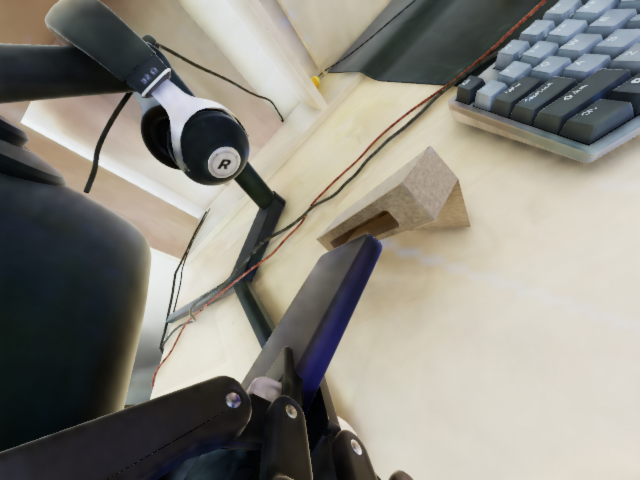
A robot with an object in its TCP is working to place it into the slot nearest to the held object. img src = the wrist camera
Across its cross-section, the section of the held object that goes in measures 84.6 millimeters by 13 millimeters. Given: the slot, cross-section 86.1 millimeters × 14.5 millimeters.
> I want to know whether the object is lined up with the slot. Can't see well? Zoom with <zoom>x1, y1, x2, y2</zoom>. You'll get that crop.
<zoom>230, 150, 480, 400</zoom>
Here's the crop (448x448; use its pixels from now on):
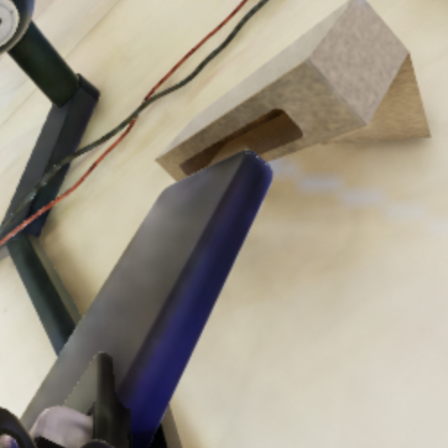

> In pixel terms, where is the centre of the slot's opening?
[226, 153]

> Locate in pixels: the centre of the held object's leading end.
[208, 176]

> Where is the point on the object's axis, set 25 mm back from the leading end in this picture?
[181, 225]

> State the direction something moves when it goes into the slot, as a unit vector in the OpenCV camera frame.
[0.60, -0.67, 0.44]

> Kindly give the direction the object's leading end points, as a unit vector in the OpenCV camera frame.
[0.50, -0.77, 0.40]

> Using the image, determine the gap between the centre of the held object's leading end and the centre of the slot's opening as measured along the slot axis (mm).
16.2

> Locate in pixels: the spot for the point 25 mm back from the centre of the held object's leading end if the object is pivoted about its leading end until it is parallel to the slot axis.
[175, 219]

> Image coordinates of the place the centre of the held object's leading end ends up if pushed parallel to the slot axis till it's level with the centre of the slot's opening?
[228, 152]

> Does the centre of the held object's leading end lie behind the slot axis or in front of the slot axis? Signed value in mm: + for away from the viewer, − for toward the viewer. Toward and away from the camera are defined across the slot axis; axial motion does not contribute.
-1.6

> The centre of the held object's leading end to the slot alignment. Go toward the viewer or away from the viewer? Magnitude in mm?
1.6 mm away

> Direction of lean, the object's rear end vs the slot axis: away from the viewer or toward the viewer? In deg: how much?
3° away

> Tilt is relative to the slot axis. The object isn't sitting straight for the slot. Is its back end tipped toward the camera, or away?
Away
